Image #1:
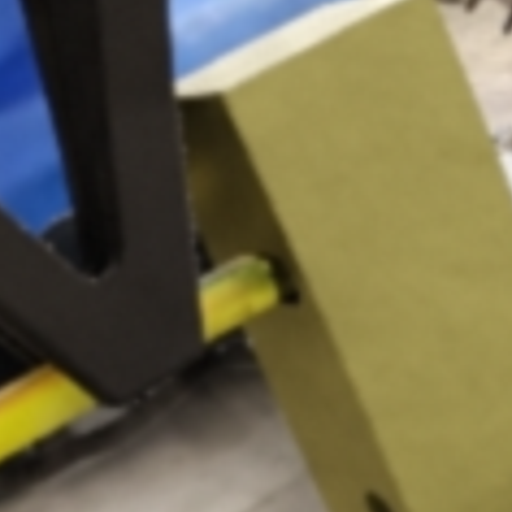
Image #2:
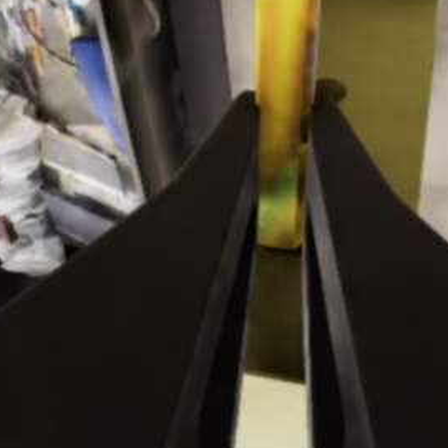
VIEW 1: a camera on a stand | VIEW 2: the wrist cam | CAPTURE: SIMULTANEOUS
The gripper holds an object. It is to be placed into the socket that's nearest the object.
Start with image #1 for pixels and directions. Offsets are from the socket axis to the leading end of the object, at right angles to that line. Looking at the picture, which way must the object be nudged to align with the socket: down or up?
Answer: Down
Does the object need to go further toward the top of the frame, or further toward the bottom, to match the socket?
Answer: Further toward the bottom
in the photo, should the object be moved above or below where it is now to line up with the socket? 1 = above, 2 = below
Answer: 2
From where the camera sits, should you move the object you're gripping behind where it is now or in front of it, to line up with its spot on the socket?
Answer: Behind
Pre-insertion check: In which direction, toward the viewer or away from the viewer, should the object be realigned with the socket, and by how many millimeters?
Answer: Away from the viewer, 1.8 mm
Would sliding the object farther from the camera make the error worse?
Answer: No
